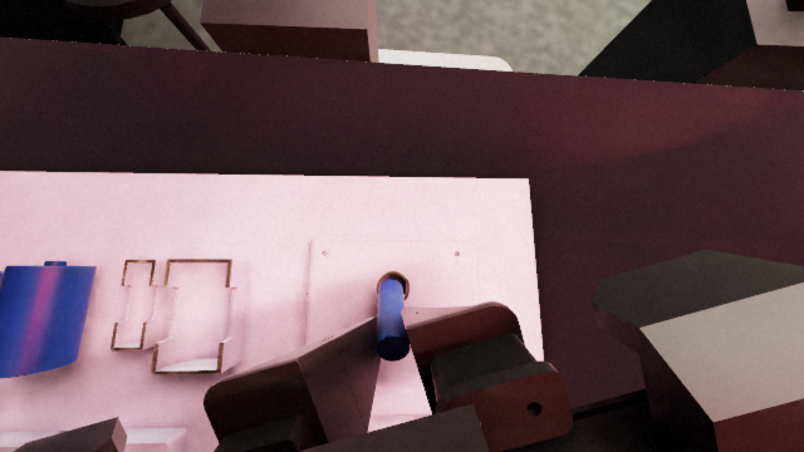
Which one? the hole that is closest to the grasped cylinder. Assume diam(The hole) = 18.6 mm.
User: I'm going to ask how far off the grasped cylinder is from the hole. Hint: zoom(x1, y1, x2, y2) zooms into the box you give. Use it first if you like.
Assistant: zoom(330, 210, 480, 360)
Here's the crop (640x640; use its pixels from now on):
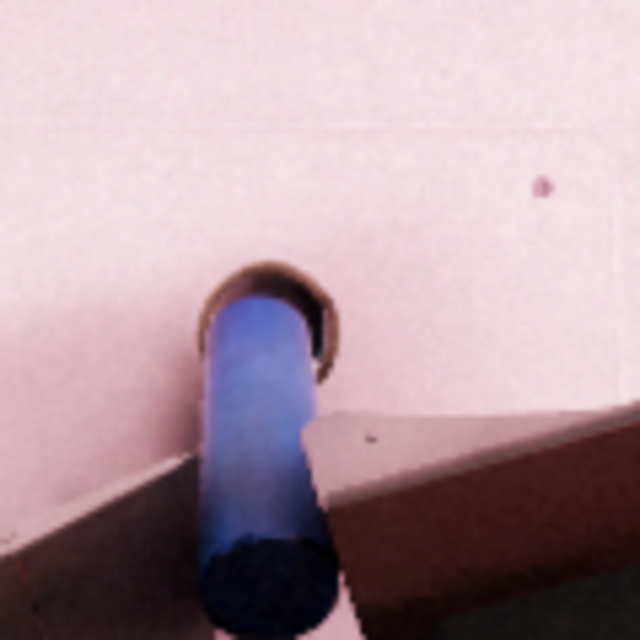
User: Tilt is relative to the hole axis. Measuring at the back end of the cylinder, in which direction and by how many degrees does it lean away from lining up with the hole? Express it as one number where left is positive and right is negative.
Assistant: -2°
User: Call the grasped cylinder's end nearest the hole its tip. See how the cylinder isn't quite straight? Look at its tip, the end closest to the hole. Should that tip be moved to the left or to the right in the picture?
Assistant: Right
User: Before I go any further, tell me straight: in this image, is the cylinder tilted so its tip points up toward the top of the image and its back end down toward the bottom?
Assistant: Yes
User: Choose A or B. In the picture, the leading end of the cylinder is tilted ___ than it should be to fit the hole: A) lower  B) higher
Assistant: B
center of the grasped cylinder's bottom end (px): (257, 338)
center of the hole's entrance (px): (268, 332)
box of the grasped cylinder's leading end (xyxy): [206, 294, 309, 382]
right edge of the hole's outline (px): (328, 332)
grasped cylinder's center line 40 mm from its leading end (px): (267, 530)
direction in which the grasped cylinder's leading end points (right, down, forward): [-0.07, -0.32, 0.94]
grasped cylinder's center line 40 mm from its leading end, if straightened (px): (257, 370)
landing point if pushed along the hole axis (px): (257, 335)
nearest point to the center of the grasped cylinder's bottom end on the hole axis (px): (268, 335)
